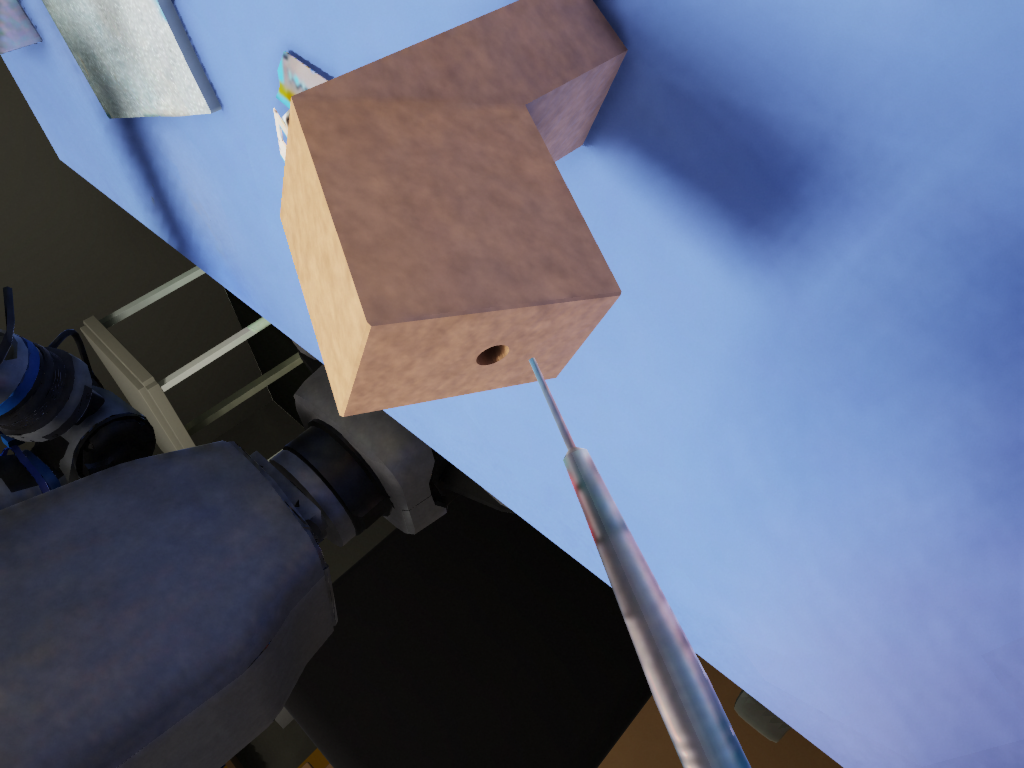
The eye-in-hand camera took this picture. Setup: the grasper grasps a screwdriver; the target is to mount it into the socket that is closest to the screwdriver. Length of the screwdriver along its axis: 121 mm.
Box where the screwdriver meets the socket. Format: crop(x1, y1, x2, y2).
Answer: crop(390, 230, 680, 520)
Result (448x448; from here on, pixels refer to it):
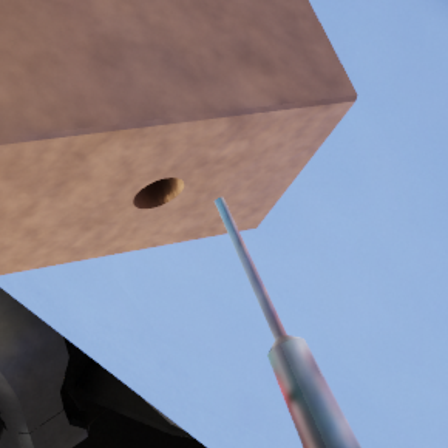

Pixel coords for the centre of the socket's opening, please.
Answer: (158, 193)

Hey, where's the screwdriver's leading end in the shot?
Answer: (218, 199)

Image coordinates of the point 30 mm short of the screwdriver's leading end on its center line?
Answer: (327, 438)

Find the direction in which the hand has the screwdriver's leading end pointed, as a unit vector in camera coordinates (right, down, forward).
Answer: [-0.37, -0.85, 0.38]

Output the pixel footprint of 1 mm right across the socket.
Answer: 8.2

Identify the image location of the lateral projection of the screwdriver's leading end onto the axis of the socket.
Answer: (174, 233)

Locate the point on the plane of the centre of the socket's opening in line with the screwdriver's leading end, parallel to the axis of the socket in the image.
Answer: (201, 159)

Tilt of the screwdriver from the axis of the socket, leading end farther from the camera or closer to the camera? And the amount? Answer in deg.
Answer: 0°

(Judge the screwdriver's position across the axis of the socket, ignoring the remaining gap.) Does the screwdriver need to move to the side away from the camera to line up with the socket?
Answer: Yes

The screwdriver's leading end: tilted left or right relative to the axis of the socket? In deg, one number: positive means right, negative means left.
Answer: -1
